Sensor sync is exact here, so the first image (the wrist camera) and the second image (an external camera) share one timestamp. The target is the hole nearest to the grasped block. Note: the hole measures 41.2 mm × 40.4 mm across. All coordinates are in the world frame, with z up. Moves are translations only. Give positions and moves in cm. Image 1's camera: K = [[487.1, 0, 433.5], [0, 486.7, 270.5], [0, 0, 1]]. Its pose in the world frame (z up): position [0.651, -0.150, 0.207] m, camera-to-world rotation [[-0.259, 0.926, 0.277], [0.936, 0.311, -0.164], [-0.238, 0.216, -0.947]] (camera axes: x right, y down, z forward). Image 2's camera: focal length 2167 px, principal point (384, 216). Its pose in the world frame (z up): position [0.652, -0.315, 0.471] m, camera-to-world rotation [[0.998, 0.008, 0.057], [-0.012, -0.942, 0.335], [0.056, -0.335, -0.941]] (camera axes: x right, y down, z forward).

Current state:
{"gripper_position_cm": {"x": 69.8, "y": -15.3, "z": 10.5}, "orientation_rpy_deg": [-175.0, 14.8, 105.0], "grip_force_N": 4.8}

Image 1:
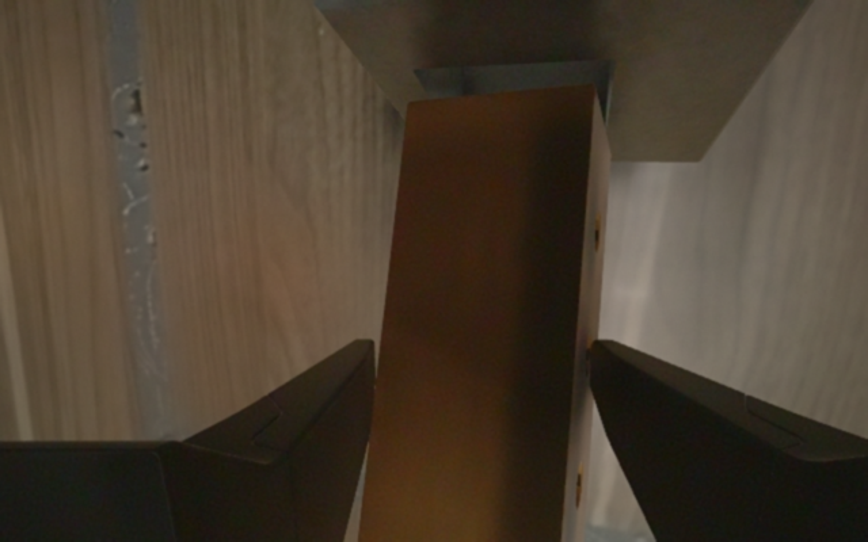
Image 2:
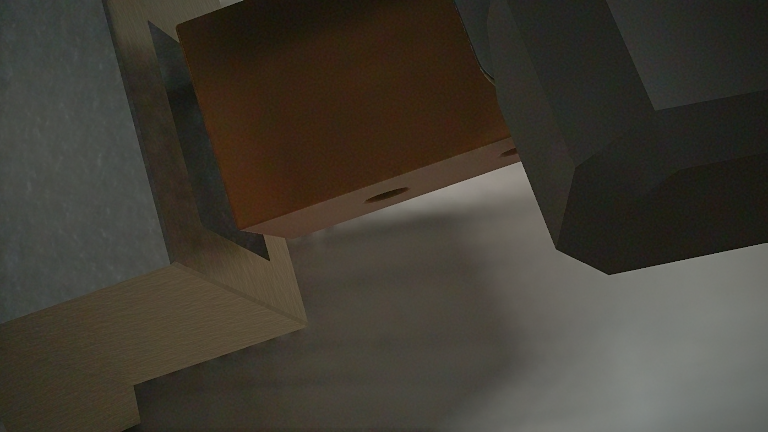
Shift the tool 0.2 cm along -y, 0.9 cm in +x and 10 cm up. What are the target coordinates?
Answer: {"x": 70.7, "y": -15.5, "z": 20.5}
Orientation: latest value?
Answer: [-175.0, 14.8, 105.0]
